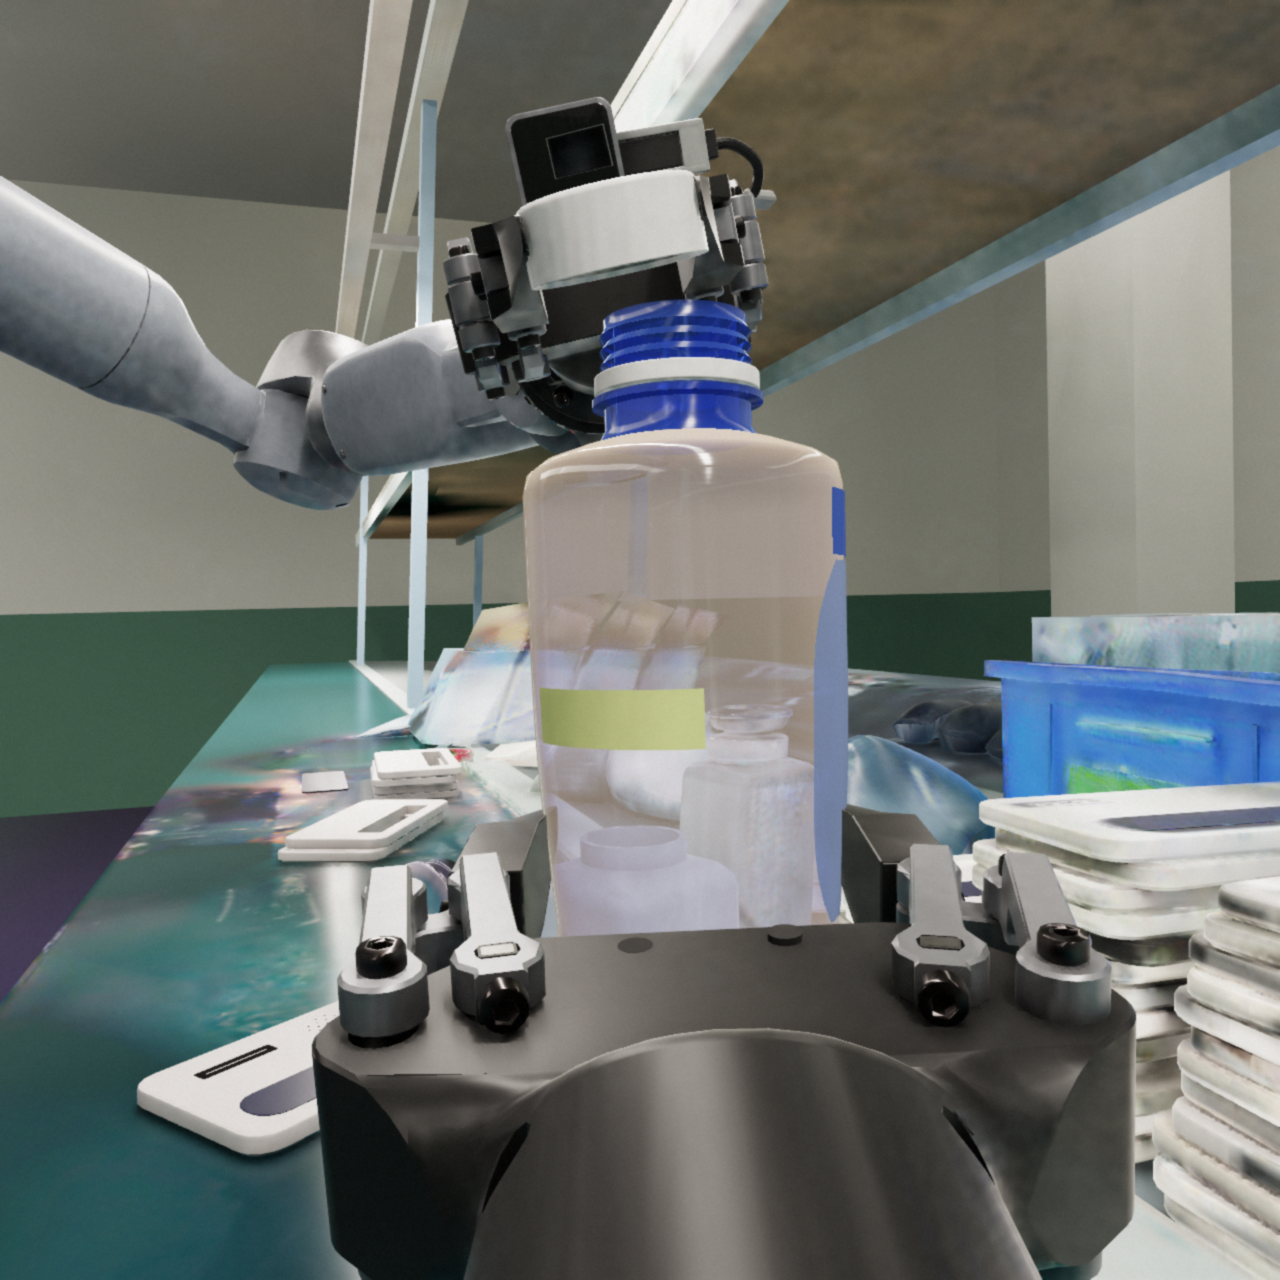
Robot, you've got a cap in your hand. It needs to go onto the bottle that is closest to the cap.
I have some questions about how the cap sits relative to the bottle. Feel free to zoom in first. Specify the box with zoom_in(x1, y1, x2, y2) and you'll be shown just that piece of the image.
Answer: zoom_in(410, 90, 800, 480)
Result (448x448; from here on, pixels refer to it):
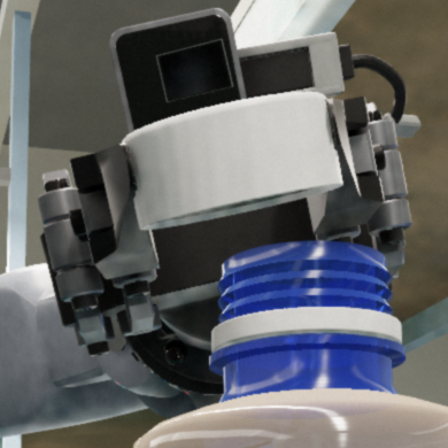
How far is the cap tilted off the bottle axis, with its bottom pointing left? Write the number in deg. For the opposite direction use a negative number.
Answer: -10.0
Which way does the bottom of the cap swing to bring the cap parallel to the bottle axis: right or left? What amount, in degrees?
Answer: Left, 10.0°
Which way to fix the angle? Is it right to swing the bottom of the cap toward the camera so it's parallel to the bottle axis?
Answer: Yes
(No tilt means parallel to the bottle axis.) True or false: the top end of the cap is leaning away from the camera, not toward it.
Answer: False
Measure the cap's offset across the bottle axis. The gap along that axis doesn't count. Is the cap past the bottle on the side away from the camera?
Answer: No
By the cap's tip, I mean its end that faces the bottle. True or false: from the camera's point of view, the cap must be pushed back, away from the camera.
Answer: True
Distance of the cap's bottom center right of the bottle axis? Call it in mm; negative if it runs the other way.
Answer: -11
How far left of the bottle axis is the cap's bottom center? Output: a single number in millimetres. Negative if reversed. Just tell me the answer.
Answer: 11
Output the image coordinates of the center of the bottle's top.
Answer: (304, 264)
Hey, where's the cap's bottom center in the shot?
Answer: (241, 208)
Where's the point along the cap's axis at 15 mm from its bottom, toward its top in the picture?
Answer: (223, 118)
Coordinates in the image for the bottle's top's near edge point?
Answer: (305, 239)
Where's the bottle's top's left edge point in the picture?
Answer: (221, 267)
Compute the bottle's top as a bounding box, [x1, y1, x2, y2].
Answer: [222, 239, 385, 286]
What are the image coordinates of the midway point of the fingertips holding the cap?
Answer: (231, 140)
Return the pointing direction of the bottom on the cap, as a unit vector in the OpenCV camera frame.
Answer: [0.20, 0.94, 0.29]
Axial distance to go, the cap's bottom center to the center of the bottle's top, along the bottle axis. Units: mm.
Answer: 8 mm
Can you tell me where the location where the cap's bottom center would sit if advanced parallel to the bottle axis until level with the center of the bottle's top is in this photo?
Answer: (242, 256)
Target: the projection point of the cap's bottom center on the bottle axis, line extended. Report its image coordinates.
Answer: (302, 218)
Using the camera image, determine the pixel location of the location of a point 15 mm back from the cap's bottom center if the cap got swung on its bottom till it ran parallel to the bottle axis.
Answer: (238, 122)
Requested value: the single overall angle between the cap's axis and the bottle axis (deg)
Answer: 18.4°
